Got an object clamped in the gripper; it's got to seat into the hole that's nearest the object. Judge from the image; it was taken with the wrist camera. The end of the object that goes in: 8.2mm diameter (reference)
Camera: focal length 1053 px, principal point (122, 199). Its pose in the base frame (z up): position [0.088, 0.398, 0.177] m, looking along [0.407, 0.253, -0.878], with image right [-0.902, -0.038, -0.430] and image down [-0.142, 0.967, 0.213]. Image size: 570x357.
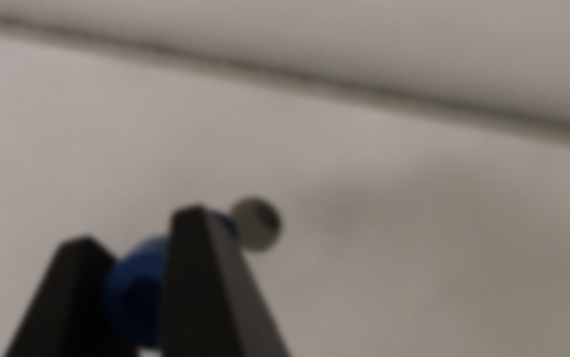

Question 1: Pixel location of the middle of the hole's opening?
(253, 225)
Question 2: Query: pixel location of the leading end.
(210, 235)
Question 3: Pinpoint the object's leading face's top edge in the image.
(210, 208)
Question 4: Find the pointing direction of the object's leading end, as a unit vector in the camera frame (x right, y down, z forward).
[0.34, -0.27, 0.90]
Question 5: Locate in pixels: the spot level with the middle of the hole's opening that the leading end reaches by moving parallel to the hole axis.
(253, 206)
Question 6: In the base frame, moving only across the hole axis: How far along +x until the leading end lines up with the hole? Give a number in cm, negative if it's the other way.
-0.02
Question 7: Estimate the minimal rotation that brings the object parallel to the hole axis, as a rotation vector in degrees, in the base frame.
[2, 6, 0]
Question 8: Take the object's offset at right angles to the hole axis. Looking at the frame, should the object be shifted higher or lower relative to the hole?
Lower
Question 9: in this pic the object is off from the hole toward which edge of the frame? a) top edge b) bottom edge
a
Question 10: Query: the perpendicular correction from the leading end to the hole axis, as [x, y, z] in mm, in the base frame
[-0.2, 3.1, 0.0]
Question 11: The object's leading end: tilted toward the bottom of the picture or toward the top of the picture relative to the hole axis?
up
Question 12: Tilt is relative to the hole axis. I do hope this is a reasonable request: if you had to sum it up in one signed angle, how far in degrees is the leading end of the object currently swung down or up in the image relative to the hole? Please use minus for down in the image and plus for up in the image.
+3°
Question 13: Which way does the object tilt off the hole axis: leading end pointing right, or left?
left
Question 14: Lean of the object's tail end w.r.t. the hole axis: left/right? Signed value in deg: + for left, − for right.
-6
